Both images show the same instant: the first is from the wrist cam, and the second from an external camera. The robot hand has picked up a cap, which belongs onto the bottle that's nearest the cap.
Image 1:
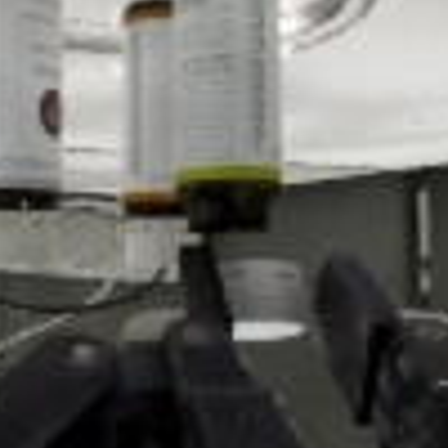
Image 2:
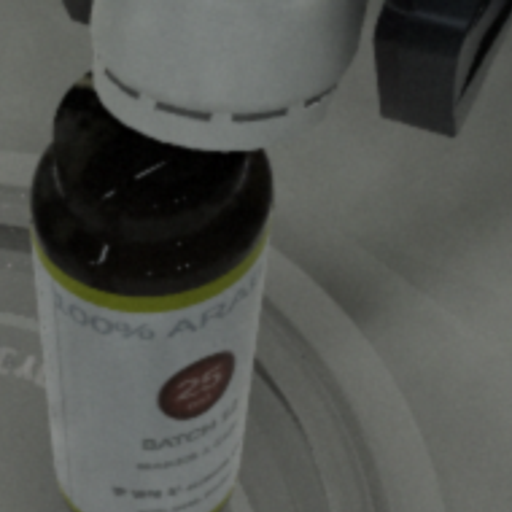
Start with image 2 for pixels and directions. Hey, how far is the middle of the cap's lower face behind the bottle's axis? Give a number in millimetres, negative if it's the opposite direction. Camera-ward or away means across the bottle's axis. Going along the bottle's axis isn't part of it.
-3.5
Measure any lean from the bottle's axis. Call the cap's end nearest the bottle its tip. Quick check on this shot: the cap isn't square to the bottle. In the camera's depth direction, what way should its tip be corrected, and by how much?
Away from the camera, 15°
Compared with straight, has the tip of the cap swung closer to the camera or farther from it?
closer
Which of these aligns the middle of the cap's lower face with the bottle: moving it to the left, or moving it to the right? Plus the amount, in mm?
Left, 5.3 mm
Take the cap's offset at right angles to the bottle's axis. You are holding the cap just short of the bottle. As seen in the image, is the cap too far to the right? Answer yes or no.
Yes
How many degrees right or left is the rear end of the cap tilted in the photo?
6° right.
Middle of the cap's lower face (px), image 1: (254,272)
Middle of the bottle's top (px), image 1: (227,232)
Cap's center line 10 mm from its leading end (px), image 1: (256,315)
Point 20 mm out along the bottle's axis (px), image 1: (227,321)
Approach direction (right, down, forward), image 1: [0.00, -1.00, 0.03]
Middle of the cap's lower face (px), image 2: (212,82)
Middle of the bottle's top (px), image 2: (150,123)
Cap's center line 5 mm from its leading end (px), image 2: (222,29)
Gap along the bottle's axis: 8.9 mm
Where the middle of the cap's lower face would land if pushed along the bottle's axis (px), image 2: (207,151)
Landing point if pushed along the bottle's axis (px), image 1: (254,232)
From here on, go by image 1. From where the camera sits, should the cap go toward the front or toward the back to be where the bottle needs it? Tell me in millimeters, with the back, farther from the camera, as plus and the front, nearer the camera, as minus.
-1.9 mm
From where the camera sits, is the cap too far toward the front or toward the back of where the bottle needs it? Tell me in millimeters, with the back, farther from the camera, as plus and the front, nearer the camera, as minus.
+1.9 mm
